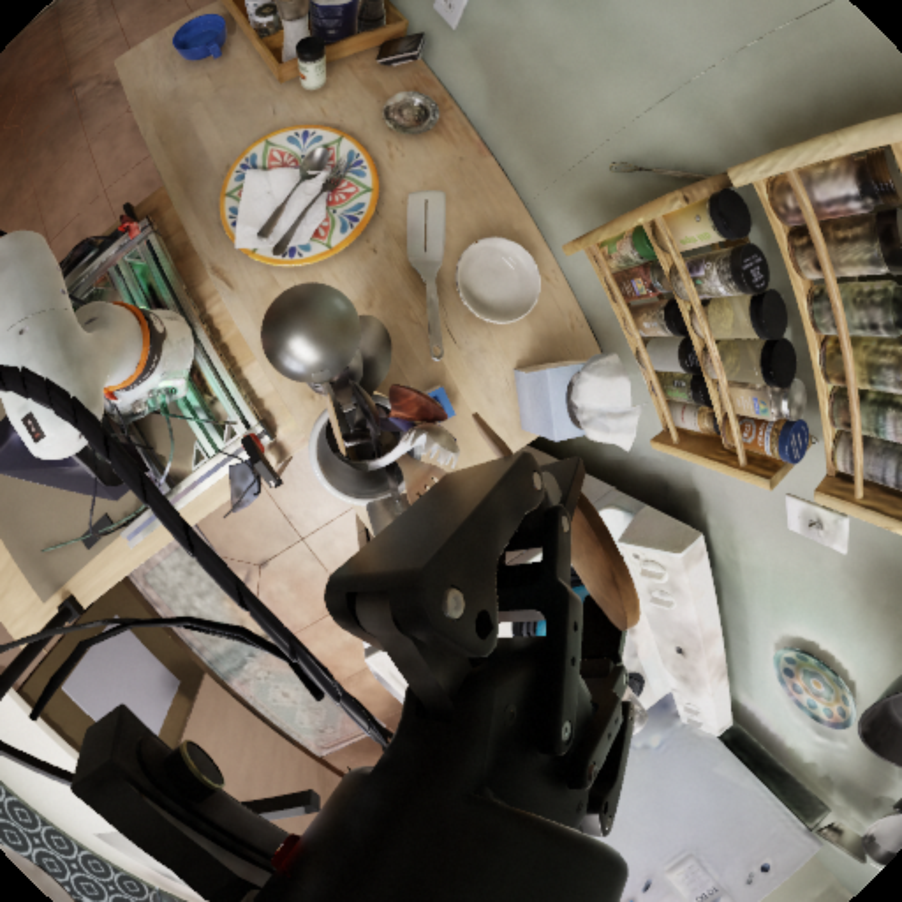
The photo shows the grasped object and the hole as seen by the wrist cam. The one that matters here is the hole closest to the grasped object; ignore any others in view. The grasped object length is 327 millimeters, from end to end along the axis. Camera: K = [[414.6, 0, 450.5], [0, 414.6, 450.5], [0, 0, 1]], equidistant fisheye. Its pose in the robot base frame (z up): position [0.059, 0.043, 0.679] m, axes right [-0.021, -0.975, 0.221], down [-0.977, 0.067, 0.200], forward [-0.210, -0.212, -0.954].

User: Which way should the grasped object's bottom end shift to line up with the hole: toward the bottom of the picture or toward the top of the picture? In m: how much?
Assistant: Can't tell exactly from this view: somewhere between 0.002 m up and 0.010 m down. I'd look again from closer, or from another side.
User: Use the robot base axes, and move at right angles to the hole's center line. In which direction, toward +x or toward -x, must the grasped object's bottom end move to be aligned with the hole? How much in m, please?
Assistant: Can't tell exactly from this view: somewhere between 0.010 m -x and 0.002 m +x. A closer look or another angle would help.
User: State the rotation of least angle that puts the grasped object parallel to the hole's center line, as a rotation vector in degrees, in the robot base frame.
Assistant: [7, 2, 0]
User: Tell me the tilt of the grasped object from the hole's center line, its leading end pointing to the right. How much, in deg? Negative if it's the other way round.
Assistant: 7
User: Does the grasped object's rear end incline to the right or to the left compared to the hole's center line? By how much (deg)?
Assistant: 7 degrees left
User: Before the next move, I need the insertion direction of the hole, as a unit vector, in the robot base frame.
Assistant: [0.00, 0.00, -1.00]
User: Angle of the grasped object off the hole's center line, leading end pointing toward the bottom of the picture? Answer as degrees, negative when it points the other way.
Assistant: -2
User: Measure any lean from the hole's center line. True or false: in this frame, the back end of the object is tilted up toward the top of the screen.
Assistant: False
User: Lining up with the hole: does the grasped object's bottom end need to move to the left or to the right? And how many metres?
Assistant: Unclear from this view: probably between 0.009 m left and 0.003 m right. A closer look or another angle would help.
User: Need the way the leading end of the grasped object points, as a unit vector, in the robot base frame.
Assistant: [0.04, -0.13, -0.99]
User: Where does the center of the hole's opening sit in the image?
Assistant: (438,404)
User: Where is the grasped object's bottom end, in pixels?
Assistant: (478,423)
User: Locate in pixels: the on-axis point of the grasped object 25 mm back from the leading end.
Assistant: (482,427)
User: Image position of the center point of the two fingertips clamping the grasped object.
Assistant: (588,531)
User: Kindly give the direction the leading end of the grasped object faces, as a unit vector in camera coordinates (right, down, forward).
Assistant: [-0.10, -0.25, 0.96]
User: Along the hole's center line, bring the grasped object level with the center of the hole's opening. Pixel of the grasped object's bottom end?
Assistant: (438,403)
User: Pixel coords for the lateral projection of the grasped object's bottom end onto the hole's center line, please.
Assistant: (479,424)
